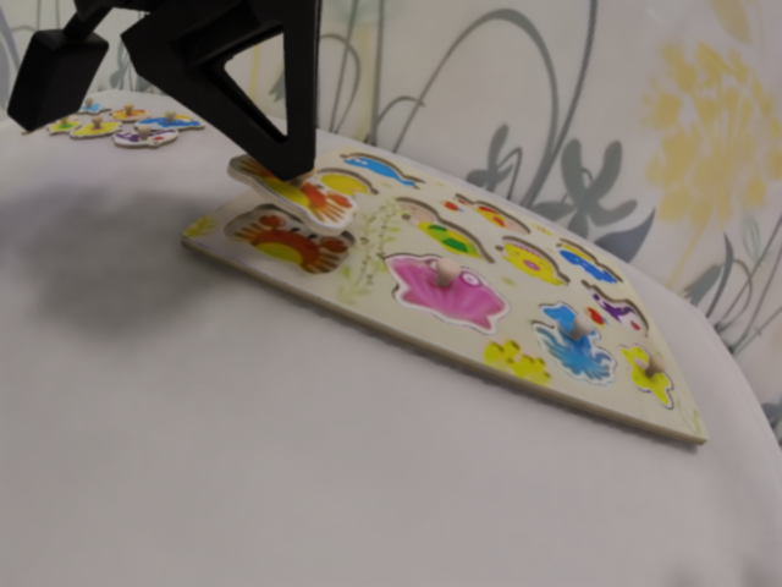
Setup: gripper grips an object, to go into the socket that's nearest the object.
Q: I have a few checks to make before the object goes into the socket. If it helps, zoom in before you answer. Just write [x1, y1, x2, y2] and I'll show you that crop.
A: [180, 60, 460, 340]
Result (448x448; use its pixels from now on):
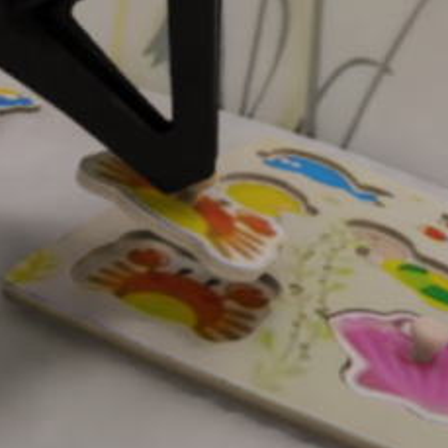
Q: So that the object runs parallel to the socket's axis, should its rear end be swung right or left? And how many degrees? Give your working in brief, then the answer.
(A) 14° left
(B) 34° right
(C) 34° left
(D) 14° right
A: Leading end at (183, 210)
10 mm back along its center line: (199, 179)
If it were straight, that would be at (190, 177)
The difference has a component of 9.3 px right
At about 3.7 px/mm, that's 9.3 / 3.7 = 2.5 mm
Its rear end leans asin(2.5 / 10) = 14° that way, so its leading end points left
Answer: A
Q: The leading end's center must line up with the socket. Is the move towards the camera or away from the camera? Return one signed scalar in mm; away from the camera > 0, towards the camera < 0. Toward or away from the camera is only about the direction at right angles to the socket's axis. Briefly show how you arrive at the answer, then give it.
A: Leading end at (183, 210), socket at (178, 276)
Gap along the axis ≈ 21.4 mm
Pushed straight in, it lands at (172, 276)
Its miss has a component of 0.5 px towards the camera
Scale that way ≈ 1.72 px/mm
Offset = 0.5 / 1.72 = 0.3 mm
Answer: 0.3
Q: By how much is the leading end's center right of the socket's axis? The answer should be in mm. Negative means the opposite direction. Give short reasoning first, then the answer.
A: Leading end at (183, 210), socket at (178, 276)
Gap along the axis ≈ 21.4 mm
Pushed straight in, it lands at (172, 276)
Its miss has a component of 6.2 px left
Scale that way ≈ 3.34 px/mm
Offset = 6.2 / 3.34 = 1.9 mm
Answer: -1.9
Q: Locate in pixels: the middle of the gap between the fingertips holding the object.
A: (192, 177)
